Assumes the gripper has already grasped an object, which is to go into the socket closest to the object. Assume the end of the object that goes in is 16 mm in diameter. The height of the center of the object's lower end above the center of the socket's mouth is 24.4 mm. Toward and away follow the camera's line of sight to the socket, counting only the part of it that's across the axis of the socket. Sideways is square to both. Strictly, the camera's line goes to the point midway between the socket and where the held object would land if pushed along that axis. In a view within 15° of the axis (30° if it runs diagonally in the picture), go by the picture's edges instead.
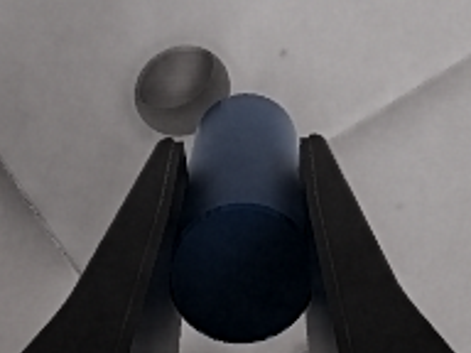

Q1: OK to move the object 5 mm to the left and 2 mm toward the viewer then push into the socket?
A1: No. Tilt the object's tail end 10° to the right and 13° away from the viewer, pivoting on its leading end. Then make that move, and push it straight in.

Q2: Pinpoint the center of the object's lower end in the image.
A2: (246,142)

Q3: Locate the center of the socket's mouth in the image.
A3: (183,91)

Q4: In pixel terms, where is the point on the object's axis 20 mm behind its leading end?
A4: (245,185)

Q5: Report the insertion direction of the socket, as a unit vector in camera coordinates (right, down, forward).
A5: [-0.34, -0.25, 0.91]

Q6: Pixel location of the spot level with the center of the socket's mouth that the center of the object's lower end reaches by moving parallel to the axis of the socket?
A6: (211,88)

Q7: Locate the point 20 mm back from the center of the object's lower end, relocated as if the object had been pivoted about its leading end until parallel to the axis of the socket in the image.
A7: (282,199)

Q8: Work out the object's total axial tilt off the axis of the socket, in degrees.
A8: 16
